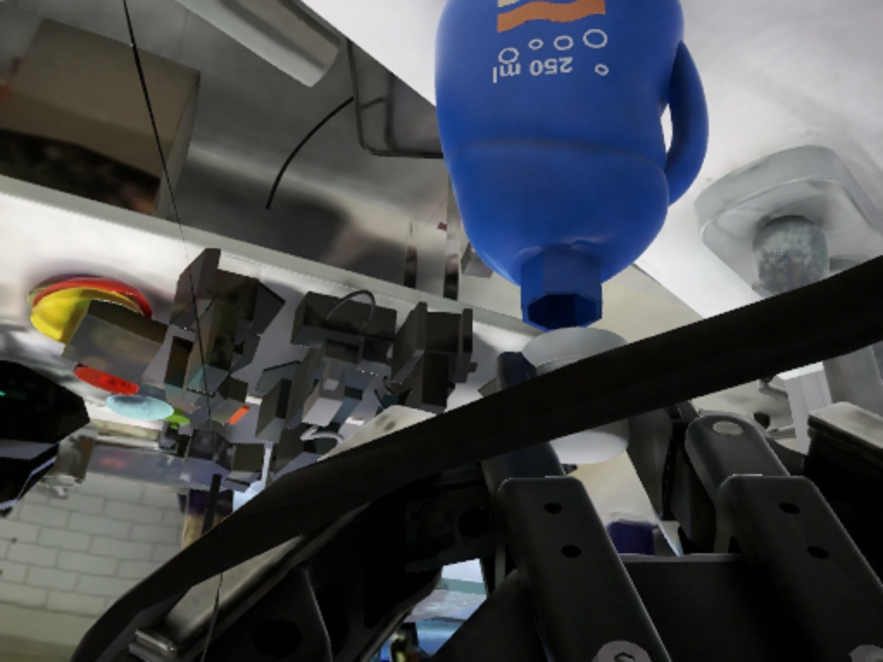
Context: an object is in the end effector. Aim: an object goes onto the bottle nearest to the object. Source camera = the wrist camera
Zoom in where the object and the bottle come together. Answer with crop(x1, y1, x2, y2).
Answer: crop(450, 230, 710, 490)
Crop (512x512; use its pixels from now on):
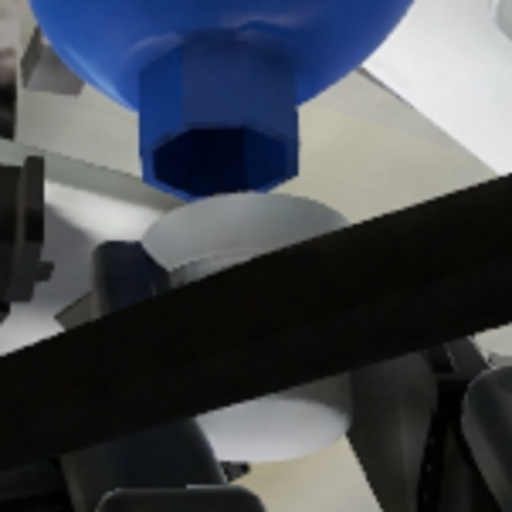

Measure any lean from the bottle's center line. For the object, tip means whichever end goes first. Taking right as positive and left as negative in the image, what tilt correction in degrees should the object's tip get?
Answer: 2.1°

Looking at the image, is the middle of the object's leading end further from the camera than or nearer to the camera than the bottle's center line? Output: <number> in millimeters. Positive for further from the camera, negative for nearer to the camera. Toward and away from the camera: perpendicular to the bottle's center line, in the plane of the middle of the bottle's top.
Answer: 1.8

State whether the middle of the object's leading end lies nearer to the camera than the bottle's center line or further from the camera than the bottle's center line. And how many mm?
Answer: Further, 1.8 mm

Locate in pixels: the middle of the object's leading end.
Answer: (246, 244)

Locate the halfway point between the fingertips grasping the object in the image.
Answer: (240, 307)

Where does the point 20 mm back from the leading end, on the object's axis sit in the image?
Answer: (261, 403)

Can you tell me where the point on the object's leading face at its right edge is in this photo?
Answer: (357, 235)

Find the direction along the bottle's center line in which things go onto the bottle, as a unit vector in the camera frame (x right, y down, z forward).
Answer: [0.04, -0.87, 0.49]

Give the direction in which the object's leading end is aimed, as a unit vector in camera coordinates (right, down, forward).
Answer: [0.01, -0.86, 0.51]

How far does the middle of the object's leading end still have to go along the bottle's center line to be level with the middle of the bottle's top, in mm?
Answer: 10.1 mm

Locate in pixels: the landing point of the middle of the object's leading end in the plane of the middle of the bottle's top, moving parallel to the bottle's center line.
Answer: (242, 170)

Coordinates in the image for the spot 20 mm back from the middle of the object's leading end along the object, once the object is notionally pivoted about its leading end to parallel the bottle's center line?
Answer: (255, 405)

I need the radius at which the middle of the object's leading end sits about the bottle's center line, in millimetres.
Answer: 3.2 mm
